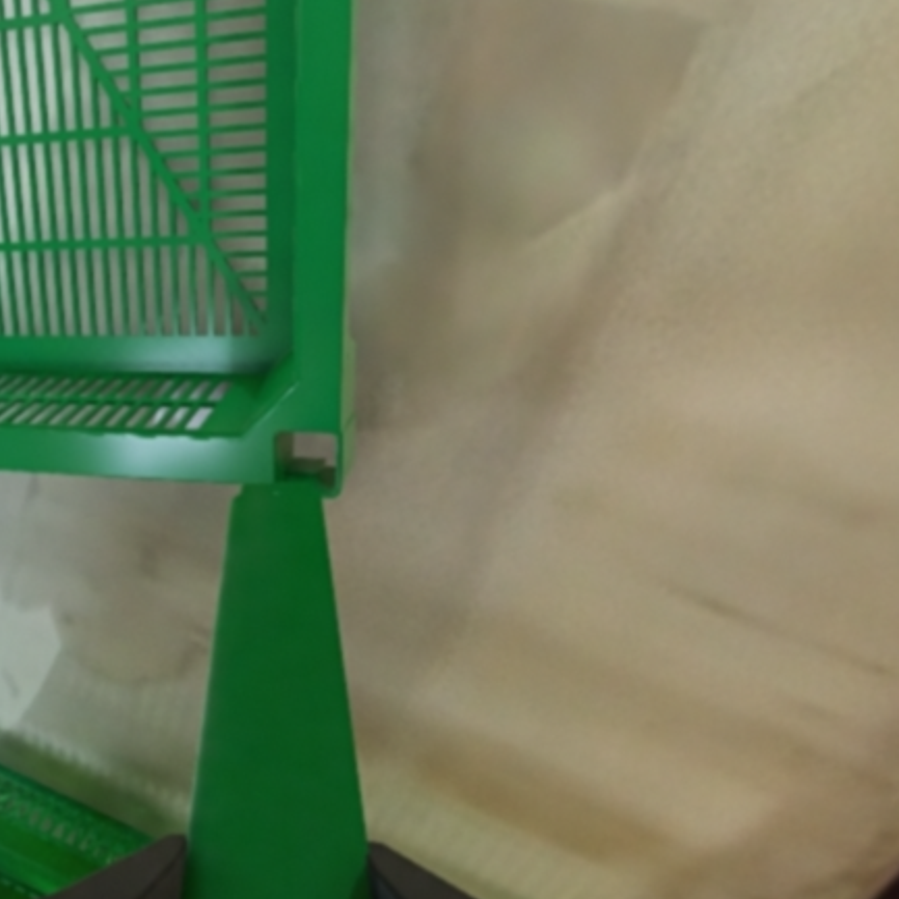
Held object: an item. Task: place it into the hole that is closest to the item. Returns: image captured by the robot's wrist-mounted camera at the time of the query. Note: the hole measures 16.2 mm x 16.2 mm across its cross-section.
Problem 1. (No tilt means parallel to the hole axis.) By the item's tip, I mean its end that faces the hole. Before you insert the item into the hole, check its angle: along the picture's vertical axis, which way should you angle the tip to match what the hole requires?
Down
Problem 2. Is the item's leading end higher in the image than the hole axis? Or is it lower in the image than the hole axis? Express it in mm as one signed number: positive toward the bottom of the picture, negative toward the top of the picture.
2.5
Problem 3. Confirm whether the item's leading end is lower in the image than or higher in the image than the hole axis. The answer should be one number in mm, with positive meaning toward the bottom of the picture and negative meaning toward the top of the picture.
2.5
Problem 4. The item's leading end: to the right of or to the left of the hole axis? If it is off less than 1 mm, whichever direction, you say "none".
none
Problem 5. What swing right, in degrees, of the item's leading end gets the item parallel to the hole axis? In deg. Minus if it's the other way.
12
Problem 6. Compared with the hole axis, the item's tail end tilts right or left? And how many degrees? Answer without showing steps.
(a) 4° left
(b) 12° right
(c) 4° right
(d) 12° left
b
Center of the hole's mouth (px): [305, 462]
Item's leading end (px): [275, 514]
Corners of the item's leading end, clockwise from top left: [239, 482], [310, 481], [310, 545], [242, 546]
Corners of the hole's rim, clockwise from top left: [274, 431], [337, 433], [335, 494], [274, 490]
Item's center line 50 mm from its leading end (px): [275, 624]
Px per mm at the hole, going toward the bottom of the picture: 3.7
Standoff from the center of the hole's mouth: 35.3 mm
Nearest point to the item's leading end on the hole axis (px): [276, 504]
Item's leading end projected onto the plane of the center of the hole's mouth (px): [304, 471]
